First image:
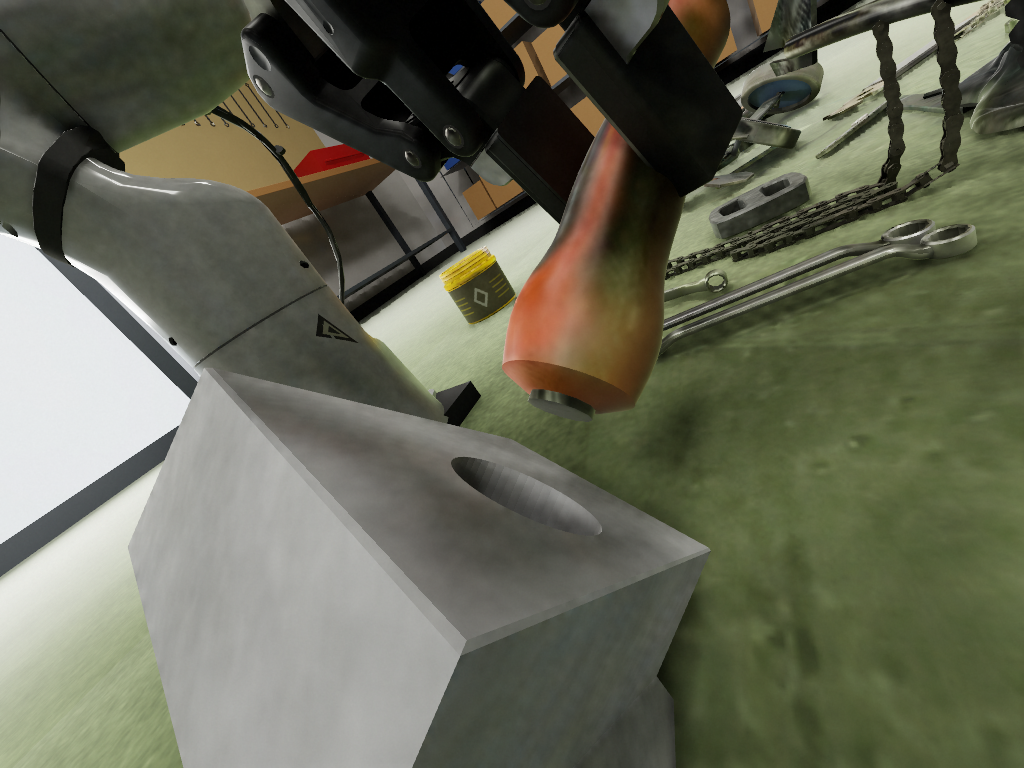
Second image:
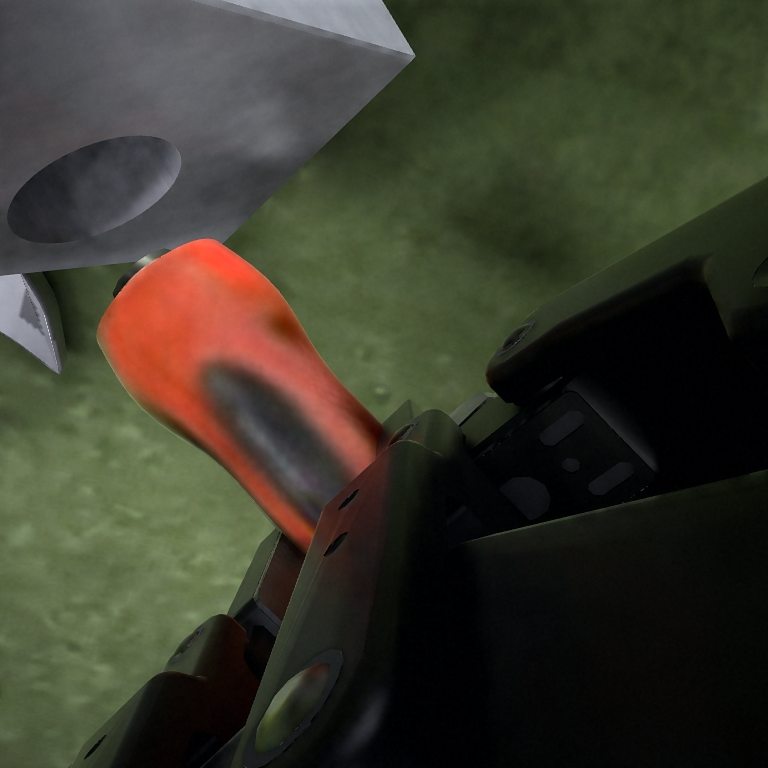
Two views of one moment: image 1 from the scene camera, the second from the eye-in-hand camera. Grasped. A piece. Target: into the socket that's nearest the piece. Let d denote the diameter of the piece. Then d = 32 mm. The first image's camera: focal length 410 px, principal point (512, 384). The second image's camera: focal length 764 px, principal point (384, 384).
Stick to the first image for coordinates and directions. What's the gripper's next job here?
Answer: Swing the piece's tail end 6 deg to the right and 12 deg nearer to the camera, pivoting on its leading end. Then push it straight in.
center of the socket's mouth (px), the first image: (525, 491)
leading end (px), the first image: (559, 410)
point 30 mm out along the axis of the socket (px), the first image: (583, 358)
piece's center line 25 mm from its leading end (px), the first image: (592, 303)
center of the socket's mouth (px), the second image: (98, 192)
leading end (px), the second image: (144, 276)
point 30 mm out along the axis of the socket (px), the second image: (175, 331)
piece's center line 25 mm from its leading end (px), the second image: (235, 375)
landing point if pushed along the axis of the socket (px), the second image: (98, 192)
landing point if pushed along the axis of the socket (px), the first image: (524, 491)
